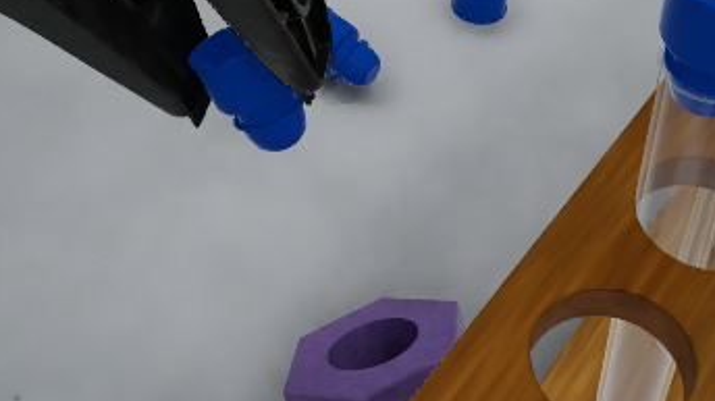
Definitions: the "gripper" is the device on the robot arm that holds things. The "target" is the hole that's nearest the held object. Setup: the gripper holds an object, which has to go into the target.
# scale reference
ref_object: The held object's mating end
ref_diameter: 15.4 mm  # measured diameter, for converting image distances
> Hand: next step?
Tilt the object's back end 6° right and 11° away from the camera, pivoting on its leading end. Move the object 3 mm right and 5 mm toward the camera. Then guide it straight in.
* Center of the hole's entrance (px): (373, 343)
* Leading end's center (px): (284, 141)
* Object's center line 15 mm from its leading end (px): (248, 67)
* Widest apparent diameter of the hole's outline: 96 px
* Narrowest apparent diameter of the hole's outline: 43 px
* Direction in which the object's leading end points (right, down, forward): [0.27, 0.77, 0.57]
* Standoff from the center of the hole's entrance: 41 mm
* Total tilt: 12°
